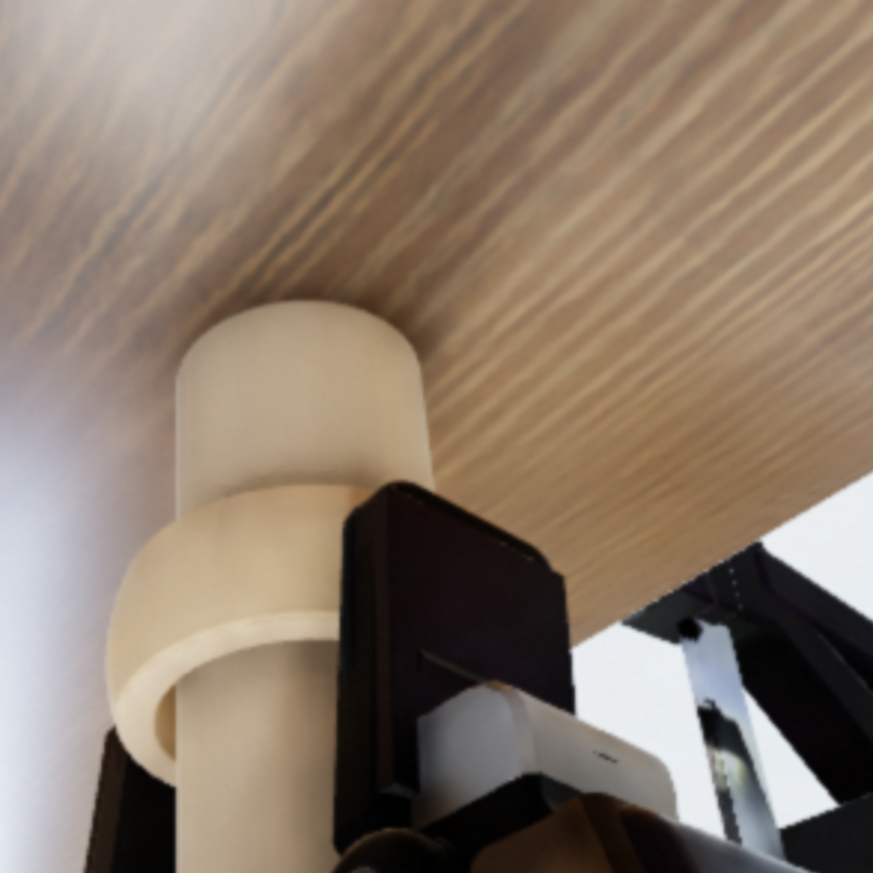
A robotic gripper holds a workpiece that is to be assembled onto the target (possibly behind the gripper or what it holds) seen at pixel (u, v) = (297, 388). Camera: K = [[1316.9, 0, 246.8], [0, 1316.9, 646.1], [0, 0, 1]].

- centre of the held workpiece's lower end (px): (305, 601)
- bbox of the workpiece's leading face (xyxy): [119, 480, 492, 697]
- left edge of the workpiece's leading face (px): (120, 610)
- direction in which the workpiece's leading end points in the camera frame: [-0.01, -0.83, 0.55]
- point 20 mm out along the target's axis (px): (305, 527)
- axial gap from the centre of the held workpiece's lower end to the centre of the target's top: 29 mm
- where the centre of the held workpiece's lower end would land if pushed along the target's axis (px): (293, 389)
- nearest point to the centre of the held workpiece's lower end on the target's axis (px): (310, 600)
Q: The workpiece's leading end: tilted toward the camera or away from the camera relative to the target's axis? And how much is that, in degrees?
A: away, 5.4 deg
